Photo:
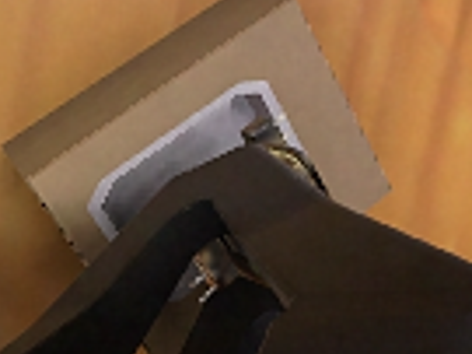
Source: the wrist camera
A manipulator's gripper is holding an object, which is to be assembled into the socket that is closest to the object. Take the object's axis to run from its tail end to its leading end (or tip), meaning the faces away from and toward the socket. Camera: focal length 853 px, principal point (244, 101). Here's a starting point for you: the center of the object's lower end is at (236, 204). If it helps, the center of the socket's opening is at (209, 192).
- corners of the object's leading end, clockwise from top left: (139, 216), (270, 104), (321, 192), (201, 307)
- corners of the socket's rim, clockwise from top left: (94, 195), (254, 82), (312, 189), (165, 301)
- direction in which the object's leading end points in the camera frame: [-0.54, -0.07, 0.84]
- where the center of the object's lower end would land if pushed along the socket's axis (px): (201, 179)
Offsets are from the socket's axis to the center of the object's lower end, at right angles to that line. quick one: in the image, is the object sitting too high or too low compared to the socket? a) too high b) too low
a
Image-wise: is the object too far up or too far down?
Too far up
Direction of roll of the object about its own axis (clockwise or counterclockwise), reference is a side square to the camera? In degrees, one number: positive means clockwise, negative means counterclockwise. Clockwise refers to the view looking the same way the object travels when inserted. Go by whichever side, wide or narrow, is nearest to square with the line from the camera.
35
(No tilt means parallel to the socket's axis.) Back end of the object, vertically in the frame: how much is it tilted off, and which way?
5°, up
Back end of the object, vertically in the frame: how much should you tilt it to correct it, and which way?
5°, down
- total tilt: 10°
